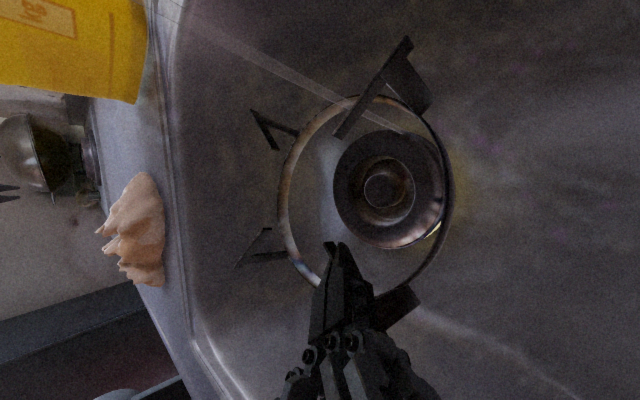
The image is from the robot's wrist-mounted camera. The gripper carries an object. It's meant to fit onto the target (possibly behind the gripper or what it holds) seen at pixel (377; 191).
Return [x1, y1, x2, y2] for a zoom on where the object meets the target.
[180, 10, 510, 340]
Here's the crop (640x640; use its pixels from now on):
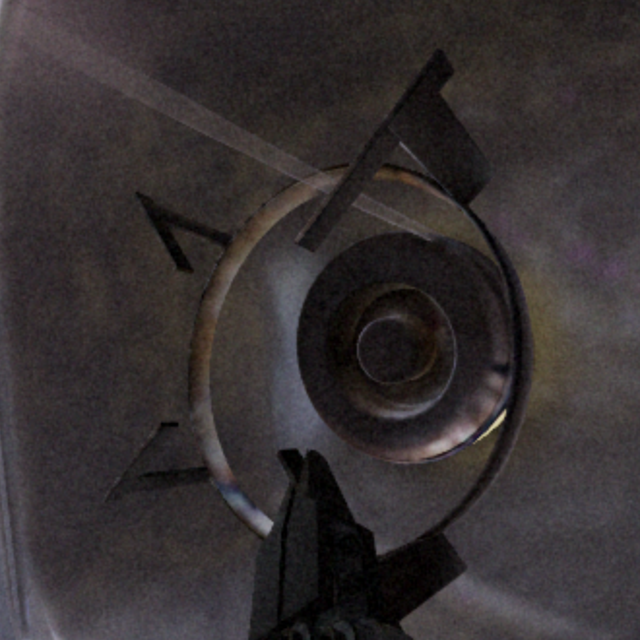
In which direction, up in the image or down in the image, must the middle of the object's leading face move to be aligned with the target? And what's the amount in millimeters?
Down, 1 mm
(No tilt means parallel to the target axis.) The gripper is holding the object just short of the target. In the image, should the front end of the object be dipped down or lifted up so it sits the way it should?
up
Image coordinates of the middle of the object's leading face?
[322, 362]
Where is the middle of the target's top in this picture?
[383, 351]
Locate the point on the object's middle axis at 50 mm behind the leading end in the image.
[251, 351]
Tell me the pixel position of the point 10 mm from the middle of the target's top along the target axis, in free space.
[375, 353]
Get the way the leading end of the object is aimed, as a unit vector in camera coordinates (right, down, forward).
[0.68, 0.09, 0.73]
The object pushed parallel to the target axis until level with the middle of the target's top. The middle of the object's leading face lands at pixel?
[383, 350]
